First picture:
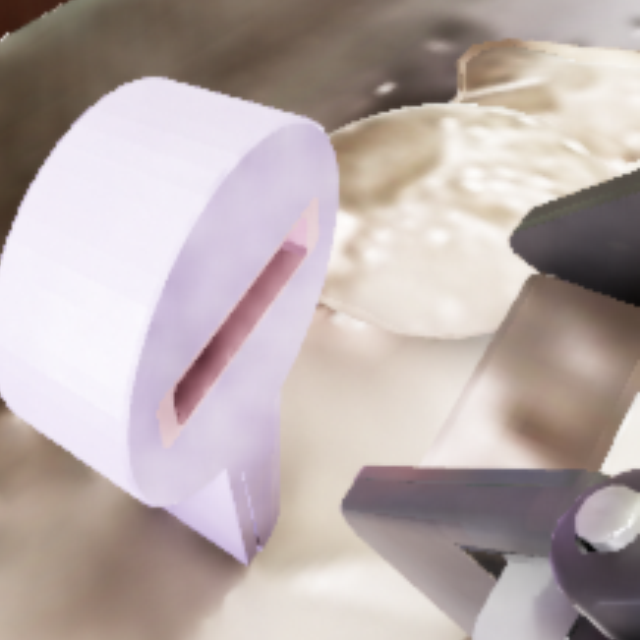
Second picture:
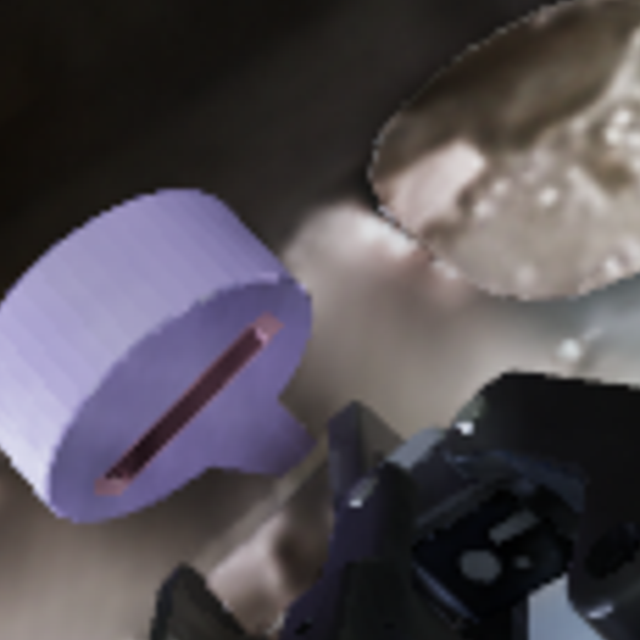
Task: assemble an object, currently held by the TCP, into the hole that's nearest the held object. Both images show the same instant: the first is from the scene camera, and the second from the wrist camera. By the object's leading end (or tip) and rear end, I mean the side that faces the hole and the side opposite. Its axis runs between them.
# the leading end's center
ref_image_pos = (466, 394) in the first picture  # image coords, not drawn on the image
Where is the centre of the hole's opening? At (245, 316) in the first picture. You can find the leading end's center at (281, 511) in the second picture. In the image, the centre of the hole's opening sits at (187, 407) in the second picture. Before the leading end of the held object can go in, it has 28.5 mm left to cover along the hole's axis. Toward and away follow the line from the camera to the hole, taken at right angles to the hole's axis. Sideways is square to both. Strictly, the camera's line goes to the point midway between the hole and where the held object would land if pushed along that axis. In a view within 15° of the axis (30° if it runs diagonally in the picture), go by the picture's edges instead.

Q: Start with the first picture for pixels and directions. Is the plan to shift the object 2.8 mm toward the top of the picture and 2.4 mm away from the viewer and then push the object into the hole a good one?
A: Not yet. That move goes the wrong way. Swing the object's rear end 2.4 degrees toward the top of the picture, pivoting on its leading end. Roll it 9.4 degrees clockwise, as seen from its rear end. Move the object 2.8 mm toward the bottom of the picture and 2.4 mm away from the viewer. Then slide it straight in.
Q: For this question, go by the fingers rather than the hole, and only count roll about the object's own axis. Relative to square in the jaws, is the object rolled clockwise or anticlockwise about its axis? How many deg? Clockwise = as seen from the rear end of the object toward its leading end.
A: 1.4 degrees anticlockwise
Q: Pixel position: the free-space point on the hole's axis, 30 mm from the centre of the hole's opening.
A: (474, 422)
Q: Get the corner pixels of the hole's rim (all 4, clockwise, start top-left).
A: (307, 211), (308, 252), (178, 430), (171, 391)
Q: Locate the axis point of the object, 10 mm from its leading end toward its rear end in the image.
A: (562, 441)
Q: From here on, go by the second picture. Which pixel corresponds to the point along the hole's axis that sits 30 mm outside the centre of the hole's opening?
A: (289, 522)
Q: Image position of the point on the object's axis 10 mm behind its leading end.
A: (316, 554)
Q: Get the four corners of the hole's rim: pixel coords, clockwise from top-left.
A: (251, 325), (269, 339), (127, 483), (103, 477)
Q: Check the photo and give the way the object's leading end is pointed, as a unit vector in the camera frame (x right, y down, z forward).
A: [-0.61, -0.74, 0.27]
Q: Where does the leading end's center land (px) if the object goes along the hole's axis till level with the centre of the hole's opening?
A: (183, 400)
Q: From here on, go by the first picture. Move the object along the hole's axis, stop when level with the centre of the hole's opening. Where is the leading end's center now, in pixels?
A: (247, 296)
